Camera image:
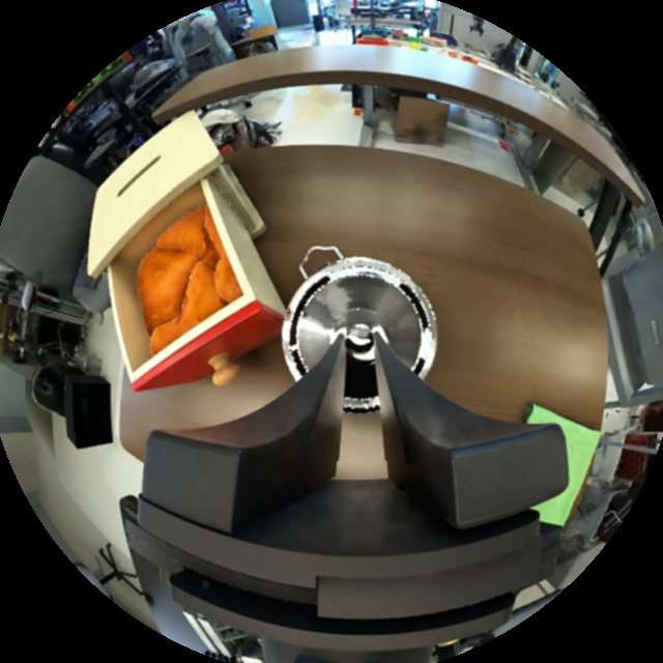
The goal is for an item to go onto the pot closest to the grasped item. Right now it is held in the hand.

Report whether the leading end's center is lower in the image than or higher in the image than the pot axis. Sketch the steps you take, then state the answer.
Leading end at (359, 338), pot at (355, 318)
Gap along the axis ≈ 22.9 mm
Pushed straight on, it lands at (358, 342)
Its miss has a component of 24.6 px toward the bottom of the picture
Scale that way ≈ 1.36 px/mm
Offset = 24.6 / 1.36 = 18.1 mm
Answer: Lower

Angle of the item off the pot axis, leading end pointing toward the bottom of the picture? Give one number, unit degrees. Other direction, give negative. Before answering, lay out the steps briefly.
Leading end at (359, 338)
10 mm back along its center line: (359, 339)
If it were straight, that would be at (359, 335)
The difference has a component of 3.8 px toward the bottom of the picture
At about 1.7 px/mm, that's 3.8 / 1.7 = 2.2 mm
Its back end leans asin(2.2 / 10) = 13° that way, so its leading end points toward the top of the picture
Answer: -13

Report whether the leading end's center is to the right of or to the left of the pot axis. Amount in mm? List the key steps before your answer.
Leading end at (359, 338), pot at (355, 318)
Gap along the axis ≈ 22.9 mm
Pushed straight on, it lands at (358, 342)
Its miss has a component of 2.7 px right
Scale that way ≈ 1.38 px/mm
Offset = 2.7 / 1.38 = 2.0 mm
Answer: Right, 2.0 mm
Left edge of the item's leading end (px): (293, 338)
